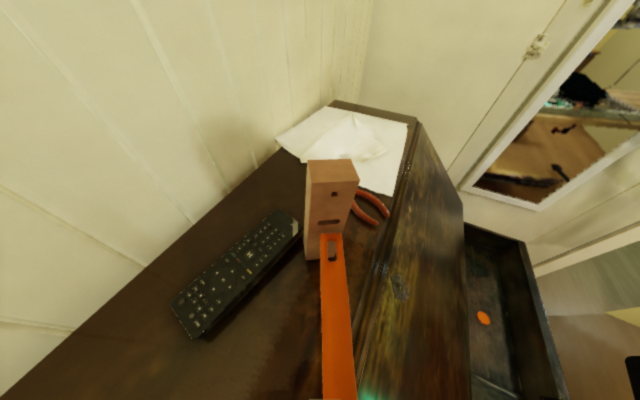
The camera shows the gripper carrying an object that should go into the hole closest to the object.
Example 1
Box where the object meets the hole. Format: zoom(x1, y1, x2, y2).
zoom(270, 180, 410, 320)
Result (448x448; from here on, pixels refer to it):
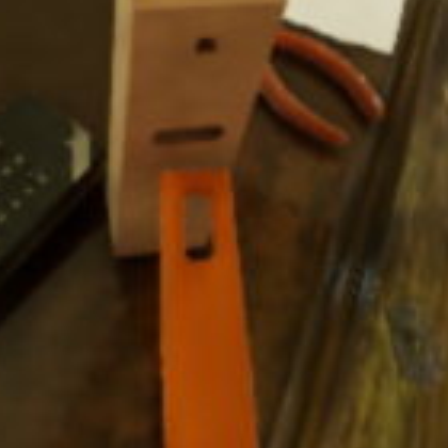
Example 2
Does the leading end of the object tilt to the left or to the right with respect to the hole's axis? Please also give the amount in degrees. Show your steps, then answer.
Leading end at (194, 173)
50 mm back along its center line: (205, 330)
If it were straight, that would be at (231, 334)
The difference has a component of 24.7 px to the left
At about 3.79 px/mm, that's 24.7 / 3.79 = 6.5 mm
Its back end leans asin(6.5 / 50) = 7° that way, so its leading end points to the right
So: Right, 7 deg
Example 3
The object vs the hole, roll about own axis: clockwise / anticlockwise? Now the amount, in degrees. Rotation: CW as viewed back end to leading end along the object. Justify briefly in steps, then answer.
Across its leading end, its midline runs from (160, 174) to (228, 172)
Matched to the hole, that would run from (160, 171) to (228, 174)
So it's rolled about 6° anticlockwise
So: Anticlockwise, 6 deg
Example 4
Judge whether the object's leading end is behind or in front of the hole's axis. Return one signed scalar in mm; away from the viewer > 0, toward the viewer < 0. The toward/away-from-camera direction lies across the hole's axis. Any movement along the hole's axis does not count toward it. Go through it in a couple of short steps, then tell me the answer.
Leading end at (194, 173), hole at (187, 135)
Gap along the axis ≈ 8.6 mm
Pushed straight in, it lands at (189, 150)
Its miss has a component of 15.2 px away from the viewer
Scale that way ≈ 1.66 px/mm
Offset = 15.2 / 1.66 = 9.2 mm
So: 9.2
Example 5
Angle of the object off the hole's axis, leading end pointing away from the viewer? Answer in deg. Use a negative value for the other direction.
7
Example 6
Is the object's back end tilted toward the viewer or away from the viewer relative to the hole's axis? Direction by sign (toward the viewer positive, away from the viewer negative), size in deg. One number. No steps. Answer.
7
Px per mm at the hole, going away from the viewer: 1.7
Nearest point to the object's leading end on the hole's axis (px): (193, 158)
